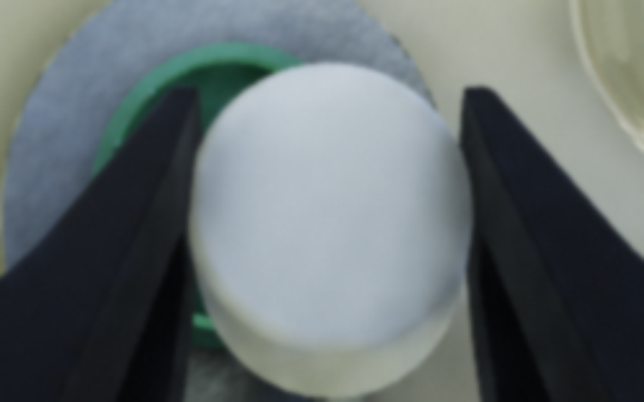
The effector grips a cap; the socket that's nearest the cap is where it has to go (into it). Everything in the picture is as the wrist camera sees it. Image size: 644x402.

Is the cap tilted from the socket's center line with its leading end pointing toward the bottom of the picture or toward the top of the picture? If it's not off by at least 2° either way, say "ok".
down
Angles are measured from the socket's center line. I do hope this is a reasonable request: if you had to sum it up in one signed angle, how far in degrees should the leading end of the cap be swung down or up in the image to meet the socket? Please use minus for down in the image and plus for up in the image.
+25.2°
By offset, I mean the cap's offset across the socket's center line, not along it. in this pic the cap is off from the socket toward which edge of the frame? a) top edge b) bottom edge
b
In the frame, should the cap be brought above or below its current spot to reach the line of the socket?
Above
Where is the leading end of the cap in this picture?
[329, 244]
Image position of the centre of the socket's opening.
[233, 187]
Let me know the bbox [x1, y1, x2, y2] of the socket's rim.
[105, 58, 355, 329]
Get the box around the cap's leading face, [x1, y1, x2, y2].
[196, 118, 463, 398]
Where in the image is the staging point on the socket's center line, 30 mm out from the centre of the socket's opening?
[253, 199]
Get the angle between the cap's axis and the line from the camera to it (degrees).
20.1
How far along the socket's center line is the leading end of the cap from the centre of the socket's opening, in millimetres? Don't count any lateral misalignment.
Can't tell exactly when looking along the axis: roughly 13 to 28 mm. A side view would settle it.
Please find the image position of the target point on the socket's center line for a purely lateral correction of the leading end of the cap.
[242, 192]
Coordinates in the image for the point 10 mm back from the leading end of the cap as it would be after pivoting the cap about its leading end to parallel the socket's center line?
[345, 253]
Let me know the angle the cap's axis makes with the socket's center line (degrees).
26.9
